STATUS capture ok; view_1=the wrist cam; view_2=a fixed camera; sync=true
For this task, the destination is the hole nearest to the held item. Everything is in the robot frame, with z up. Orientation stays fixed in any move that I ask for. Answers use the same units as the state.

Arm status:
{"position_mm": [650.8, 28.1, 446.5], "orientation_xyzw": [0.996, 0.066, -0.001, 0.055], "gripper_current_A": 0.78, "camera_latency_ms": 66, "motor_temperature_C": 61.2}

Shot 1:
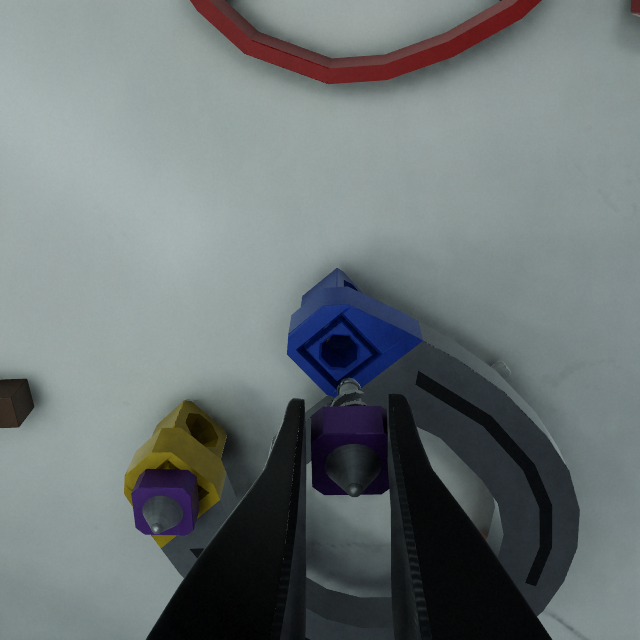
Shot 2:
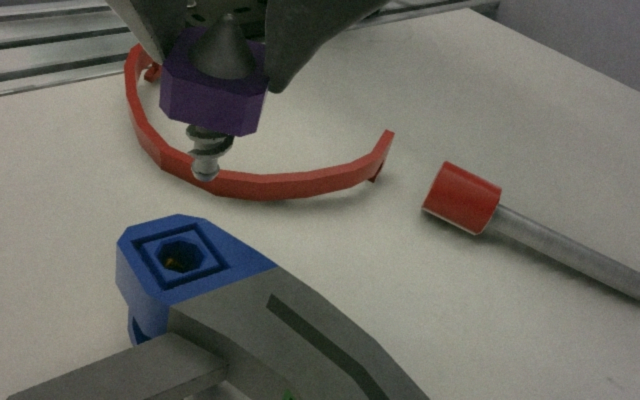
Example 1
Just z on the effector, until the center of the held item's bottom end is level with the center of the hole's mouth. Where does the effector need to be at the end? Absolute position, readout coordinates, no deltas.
[650.8, 28.1, 420.4]
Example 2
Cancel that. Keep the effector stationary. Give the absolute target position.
[650.8, 28.1, 446.5]
